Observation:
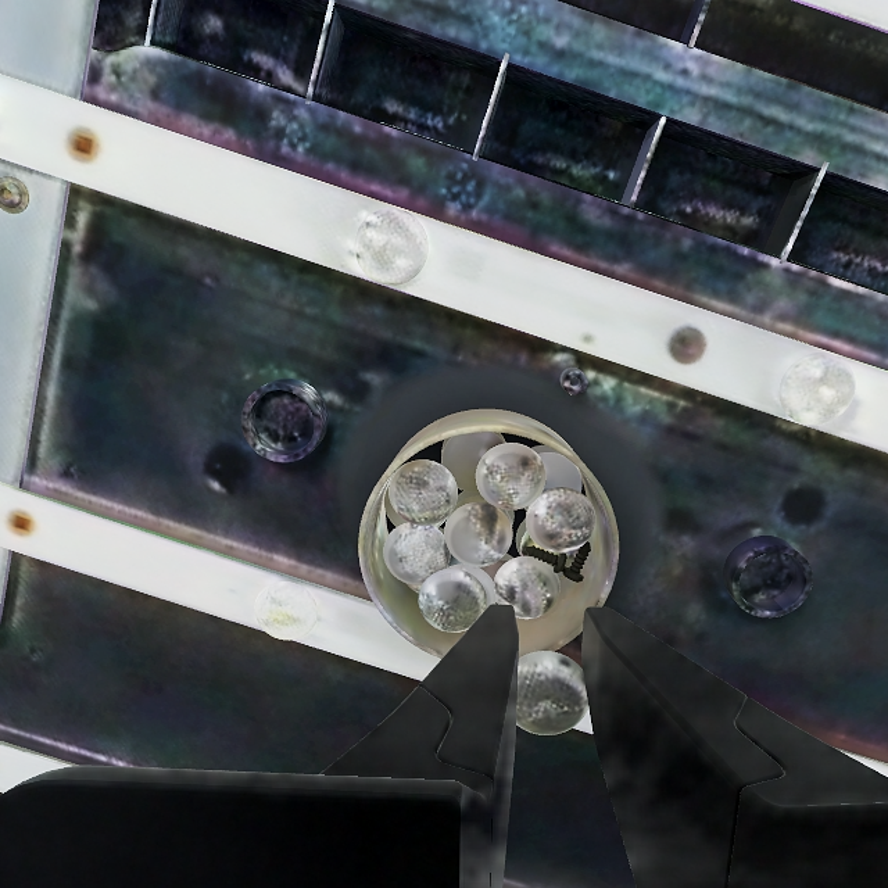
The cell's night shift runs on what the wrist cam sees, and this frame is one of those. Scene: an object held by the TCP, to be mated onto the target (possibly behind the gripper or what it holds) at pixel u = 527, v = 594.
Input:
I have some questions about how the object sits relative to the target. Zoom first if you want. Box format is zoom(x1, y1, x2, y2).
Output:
zoom(380, 520, 650, 790)
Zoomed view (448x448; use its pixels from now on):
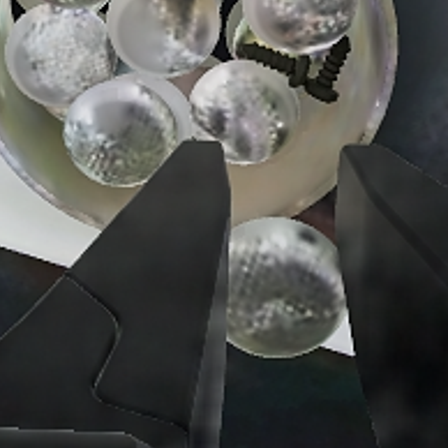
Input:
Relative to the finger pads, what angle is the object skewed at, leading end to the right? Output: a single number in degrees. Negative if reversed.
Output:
1
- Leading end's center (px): (274, 282)
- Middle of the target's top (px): (245, 124)
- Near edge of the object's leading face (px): (263, 215)
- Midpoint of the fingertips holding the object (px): (272, 191)
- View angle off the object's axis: 34°
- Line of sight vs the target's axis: 28°
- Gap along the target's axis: 34.6 mm
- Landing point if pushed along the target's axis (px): (248, 125)
